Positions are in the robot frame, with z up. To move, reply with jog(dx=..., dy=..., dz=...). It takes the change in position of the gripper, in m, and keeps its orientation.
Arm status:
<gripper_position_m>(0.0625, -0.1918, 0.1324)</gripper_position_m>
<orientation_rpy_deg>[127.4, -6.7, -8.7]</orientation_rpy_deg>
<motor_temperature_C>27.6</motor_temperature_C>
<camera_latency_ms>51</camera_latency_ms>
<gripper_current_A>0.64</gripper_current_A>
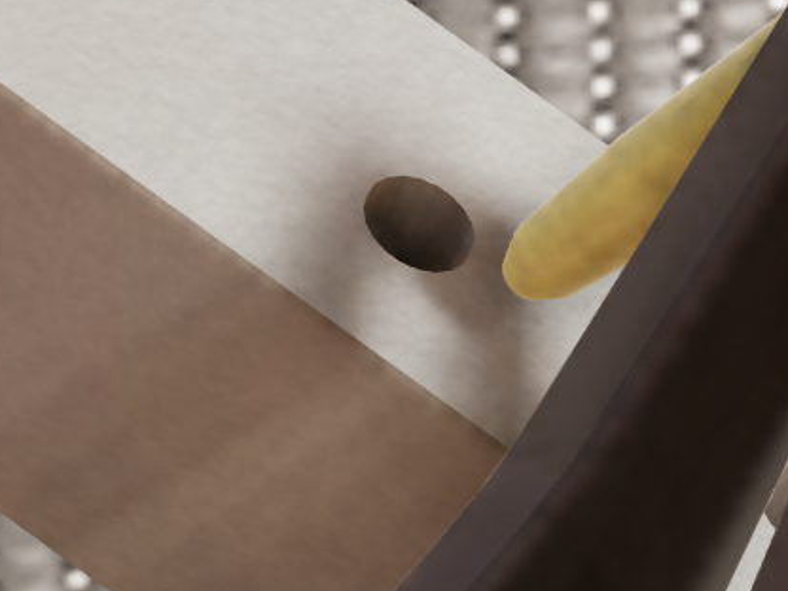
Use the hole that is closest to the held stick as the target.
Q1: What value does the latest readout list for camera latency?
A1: 51 ms
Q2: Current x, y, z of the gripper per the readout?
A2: (0.0625, -0.1918, 0.1324)
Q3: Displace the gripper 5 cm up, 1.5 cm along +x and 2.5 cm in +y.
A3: jog(dx=0.0150, dy=0.0250, dz=0.0500)
